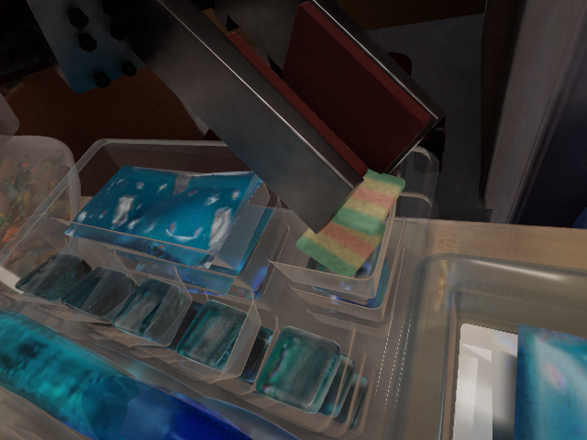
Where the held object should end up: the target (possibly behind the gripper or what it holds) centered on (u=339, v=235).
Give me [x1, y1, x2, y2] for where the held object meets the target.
[230, 130, 450, 350]
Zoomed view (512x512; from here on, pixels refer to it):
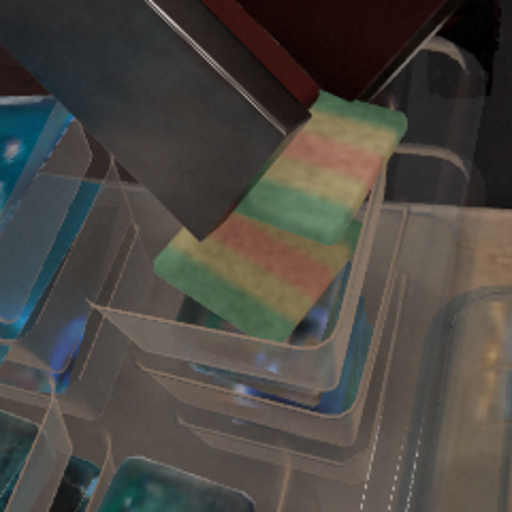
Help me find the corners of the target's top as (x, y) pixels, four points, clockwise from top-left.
x=239, y=158, x=369, y=223, x=272, y=346, x=146, y=264
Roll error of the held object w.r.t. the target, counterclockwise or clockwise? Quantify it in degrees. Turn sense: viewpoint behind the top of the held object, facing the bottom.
11° counterclockwise
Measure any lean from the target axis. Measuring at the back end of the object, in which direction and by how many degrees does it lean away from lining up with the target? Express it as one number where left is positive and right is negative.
-10°
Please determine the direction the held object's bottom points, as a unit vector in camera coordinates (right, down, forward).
[0.13, 0.68, 0.72]
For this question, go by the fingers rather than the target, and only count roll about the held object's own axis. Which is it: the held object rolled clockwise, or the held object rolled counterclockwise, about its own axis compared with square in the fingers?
Counterclockwise
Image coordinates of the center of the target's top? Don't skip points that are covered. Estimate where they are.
x=254, y=244
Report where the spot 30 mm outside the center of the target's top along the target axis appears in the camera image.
x=202, y=92
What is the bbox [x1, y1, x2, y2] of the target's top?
[146, 158, 369, 346]
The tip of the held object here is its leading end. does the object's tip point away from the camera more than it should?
no
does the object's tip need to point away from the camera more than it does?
yes
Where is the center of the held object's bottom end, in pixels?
x=284, y=159
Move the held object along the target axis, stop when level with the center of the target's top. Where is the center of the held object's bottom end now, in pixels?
x=303, y=233
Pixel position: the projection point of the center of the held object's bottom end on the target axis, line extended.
x=229, y=172
